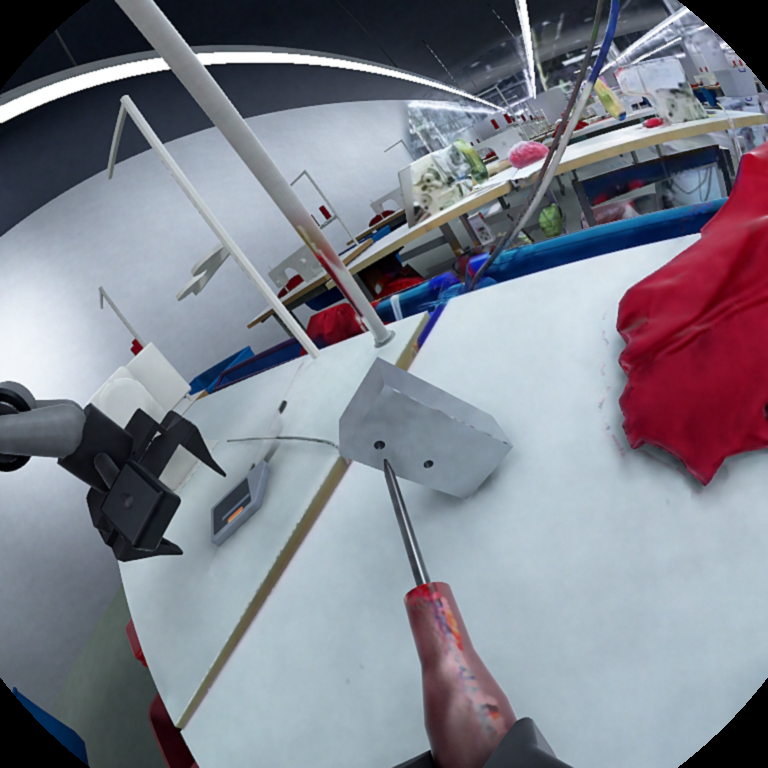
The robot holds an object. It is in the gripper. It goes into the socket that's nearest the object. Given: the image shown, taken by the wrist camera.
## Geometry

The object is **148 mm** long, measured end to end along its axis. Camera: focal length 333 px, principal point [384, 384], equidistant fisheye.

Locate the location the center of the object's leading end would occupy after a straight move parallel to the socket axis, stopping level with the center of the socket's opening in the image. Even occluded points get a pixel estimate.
[384, 457]
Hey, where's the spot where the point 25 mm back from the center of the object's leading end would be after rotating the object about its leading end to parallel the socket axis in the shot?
[392, 497]
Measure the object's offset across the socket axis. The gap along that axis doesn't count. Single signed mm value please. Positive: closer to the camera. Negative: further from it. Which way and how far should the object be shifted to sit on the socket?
8
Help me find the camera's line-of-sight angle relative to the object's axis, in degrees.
36.7
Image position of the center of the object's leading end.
[385, 460]
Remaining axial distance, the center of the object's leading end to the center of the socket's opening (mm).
2 mm
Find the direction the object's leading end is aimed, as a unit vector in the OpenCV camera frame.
[-0.17, -0.38, 0.91]
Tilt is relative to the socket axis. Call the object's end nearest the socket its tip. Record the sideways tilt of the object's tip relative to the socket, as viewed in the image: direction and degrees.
Left, 3.5°
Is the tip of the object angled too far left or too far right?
Too far left
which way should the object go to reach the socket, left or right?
left
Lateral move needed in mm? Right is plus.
-1 mm
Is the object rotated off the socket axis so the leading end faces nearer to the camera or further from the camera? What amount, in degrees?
3.9° further
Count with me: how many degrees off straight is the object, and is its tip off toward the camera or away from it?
3.9 degrees, away from the camera.
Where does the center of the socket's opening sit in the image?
[379, 445]
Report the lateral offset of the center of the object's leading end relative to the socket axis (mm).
8
